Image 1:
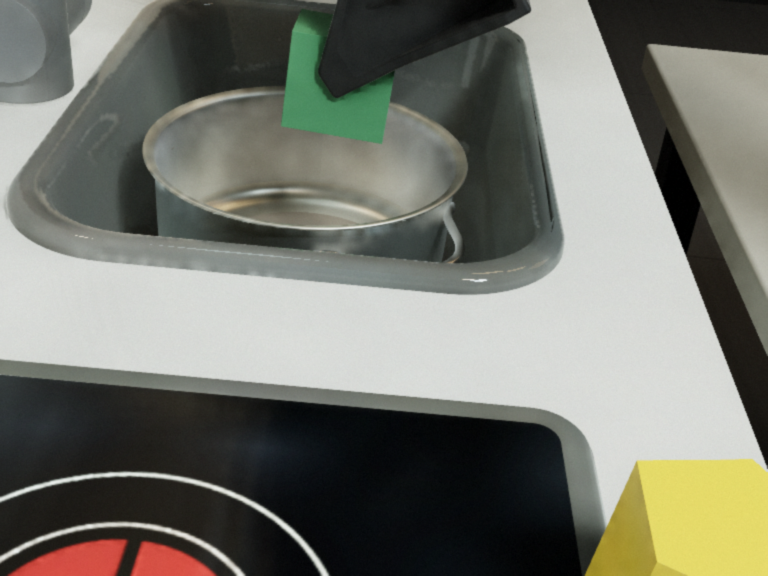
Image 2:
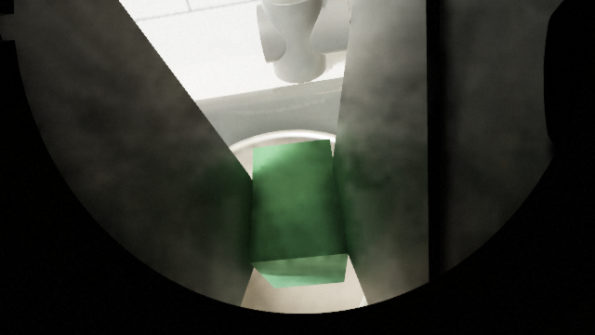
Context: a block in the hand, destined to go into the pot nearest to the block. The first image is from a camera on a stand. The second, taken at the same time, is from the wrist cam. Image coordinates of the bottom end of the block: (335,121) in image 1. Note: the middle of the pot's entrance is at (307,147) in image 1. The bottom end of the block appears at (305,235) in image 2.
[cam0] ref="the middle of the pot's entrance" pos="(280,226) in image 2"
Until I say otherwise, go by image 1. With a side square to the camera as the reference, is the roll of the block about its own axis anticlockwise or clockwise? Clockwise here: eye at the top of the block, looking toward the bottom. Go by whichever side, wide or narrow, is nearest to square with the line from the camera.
clockwise

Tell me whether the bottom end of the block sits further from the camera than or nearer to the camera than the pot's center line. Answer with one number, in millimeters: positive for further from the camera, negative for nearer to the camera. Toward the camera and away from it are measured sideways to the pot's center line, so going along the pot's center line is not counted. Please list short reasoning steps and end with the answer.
Image 1: bottom at (335,121), pot at (307,147)
Image 2: bottom at (305,235), pot at (280,226)
Let g be the gap along the axis, d the offset away from image 1's camera, and s the offset to the right in image 1
s ≈ 9.8 mm
In image 1 it looks 10.6 mm out along the axis: 0.9 g + 0.43 d - 0.01 s = 10.6
In image 2 it looks 7.9 mm across the axis (right is positive): 0.97 d - 0.24 s = 7.9
Solving: g = 6.8 mm, d = 10.6 mm
Final answer: +10.6

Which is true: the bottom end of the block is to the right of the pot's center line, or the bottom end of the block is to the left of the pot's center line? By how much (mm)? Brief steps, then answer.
Bottom at (335,121), pot at (307,147)
Gap along the axis ≈ 6.8 mm
Pushed straight in, it lands at (334,137)
Its miss has a component of 25.7 px to the right
Scale that way ≈ 2.62 px/mm
Offset = 25.7 / 2.62 = 9.8 mm
Final answer: right, 9.8 mm

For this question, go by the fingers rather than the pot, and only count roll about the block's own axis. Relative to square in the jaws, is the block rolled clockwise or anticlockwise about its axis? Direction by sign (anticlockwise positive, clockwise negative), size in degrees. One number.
-1

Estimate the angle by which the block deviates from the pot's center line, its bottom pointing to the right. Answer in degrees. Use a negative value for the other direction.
-4

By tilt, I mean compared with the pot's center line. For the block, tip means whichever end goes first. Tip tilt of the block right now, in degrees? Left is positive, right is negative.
+4°

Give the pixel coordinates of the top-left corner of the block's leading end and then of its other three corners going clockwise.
(290,100), (386,117), (382,144), (280,126)

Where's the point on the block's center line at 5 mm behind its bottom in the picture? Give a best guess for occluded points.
(336,109)

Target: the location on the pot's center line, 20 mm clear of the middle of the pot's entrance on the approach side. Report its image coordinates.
(310,98)

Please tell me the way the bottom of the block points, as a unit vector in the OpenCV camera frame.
[-0.16, 0.83, 0.53]

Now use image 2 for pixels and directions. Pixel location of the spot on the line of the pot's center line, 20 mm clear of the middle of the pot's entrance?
(271,203)

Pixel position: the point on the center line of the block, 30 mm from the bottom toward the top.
(296,203)

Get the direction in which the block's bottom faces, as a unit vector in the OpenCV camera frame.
[0.11, 0.54, 0.83]

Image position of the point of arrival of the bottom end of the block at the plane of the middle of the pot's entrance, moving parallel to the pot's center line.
(306,242)
